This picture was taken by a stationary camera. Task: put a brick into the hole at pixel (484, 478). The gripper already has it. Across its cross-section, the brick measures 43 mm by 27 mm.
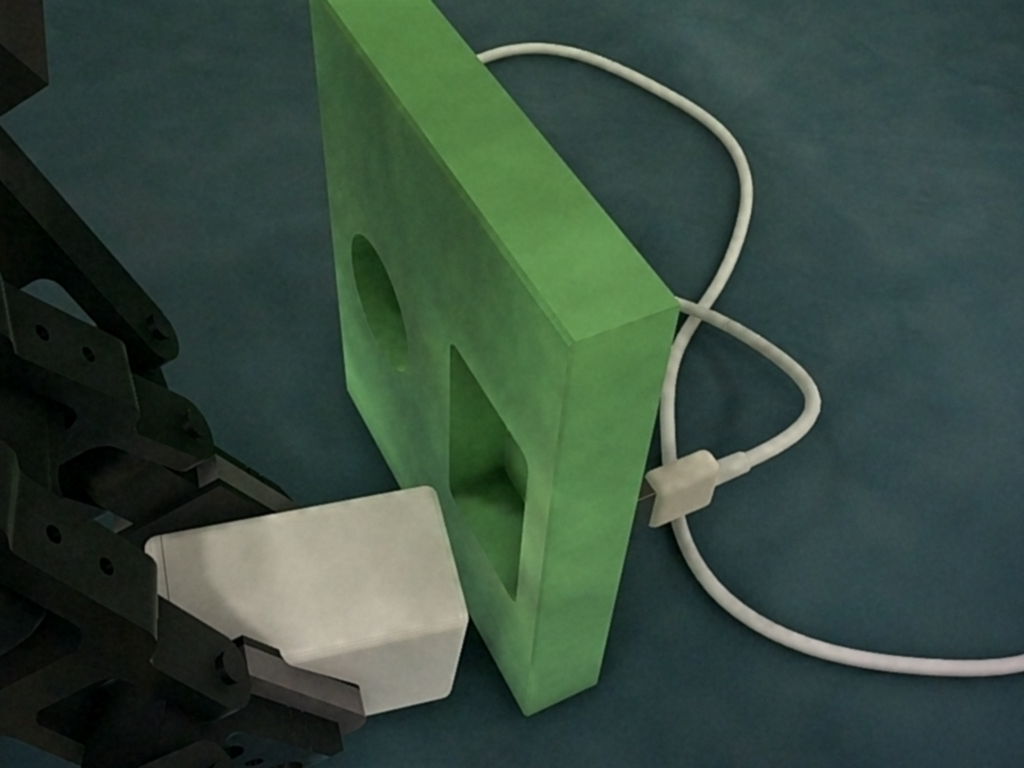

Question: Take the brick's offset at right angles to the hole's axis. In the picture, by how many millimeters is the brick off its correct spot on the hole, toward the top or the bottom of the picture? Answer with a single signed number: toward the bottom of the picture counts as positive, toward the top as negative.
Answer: +16.8 mm

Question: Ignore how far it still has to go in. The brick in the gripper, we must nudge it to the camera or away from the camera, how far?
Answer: To the camera, 18.6 mm.

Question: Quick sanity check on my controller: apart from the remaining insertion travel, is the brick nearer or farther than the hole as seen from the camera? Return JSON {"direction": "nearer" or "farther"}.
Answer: {"direction": "farther"}

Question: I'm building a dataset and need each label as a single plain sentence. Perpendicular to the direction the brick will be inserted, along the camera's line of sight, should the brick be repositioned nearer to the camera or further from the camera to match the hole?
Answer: It should be repositioned nearer to the camera.

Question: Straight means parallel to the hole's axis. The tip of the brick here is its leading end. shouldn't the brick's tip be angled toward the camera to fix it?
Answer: no

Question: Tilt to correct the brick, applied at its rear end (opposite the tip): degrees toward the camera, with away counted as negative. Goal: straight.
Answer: 4°

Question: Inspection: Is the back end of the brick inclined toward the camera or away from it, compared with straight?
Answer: The back end is inclined 4° away from the camera.

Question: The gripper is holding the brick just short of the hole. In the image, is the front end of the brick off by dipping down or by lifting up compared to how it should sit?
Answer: down

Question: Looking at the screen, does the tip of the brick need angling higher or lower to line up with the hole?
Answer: Higher

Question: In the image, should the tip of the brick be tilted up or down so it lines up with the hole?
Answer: up
